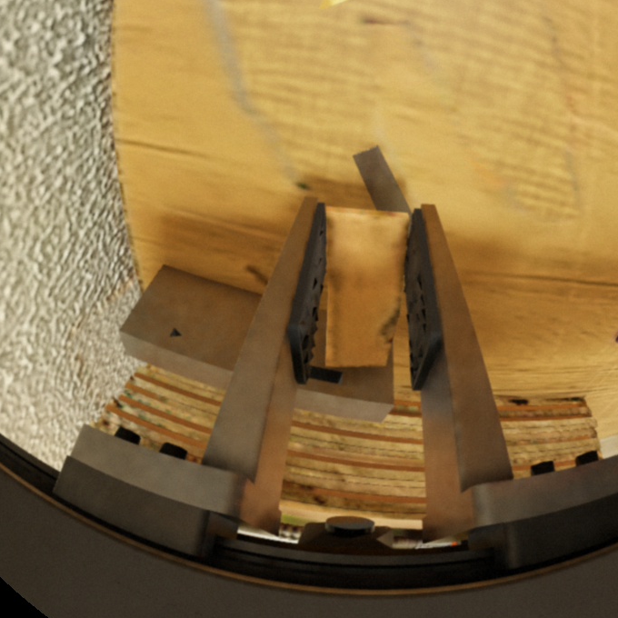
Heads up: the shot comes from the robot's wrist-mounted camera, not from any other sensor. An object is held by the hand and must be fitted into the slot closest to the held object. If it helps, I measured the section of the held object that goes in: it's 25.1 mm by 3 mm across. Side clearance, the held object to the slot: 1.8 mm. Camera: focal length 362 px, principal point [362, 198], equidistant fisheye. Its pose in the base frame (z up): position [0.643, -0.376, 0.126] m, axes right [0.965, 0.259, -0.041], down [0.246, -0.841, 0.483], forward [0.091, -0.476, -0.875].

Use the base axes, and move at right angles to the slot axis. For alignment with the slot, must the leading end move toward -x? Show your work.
Move to the right ≈ -16.8 mm, along [0.98, 0.00, 0.20]
Move further from the camera ≈ -3.4 mm, along [0.20, 0.00, -0.98]
x: -16.8 × 0.98 + -3.4 × 0.2 = -17.1 mm
Answer: Yes
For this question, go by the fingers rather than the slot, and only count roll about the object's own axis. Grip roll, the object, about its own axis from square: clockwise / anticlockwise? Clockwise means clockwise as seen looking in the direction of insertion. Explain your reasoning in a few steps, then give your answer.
Across its leading end, its midline runs from [325, 365] to [385, 363]
Square in the fingers, that would run from [325, 362] to [385, 366]
So it's rolled about 7° anticlockwise
Answer: Anticlockwise
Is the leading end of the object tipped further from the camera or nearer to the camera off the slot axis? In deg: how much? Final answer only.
Further, 3°
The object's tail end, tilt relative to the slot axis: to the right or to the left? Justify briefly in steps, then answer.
Leading end at [355, 364]
50 mm back along its center line: [364, 278]
If it were straight, that would be at [394, 280]
The difference has a component of 28.6 px to the left
At about 3.13 px/mm, that's 28.6 / 3.13 = 9.1 mm
Its tail end leans asin(9.1 / 50) = 10° that way, so its leading end points to the right
Answer: Left
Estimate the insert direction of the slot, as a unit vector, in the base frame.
[0.00, -1.00, 0.00]
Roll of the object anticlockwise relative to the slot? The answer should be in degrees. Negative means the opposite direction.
7
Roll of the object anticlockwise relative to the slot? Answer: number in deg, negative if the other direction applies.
7
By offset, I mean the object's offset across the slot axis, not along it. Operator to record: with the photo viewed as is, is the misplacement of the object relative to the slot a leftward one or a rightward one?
Rightward
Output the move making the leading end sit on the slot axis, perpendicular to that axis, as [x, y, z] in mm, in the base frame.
[-17.2, 0.0, -0.1]
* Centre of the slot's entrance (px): [309, 371]
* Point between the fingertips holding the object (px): [367, 237]
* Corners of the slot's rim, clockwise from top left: [278, 358], [342, 372], [341, 384], [275, 370]
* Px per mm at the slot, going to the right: 2.3
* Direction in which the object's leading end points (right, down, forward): [-0.07, 0.86, 0.50]
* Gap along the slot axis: 12.4 mm
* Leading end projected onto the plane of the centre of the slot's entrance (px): [348, 379]
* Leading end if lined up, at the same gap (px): [314, 356]
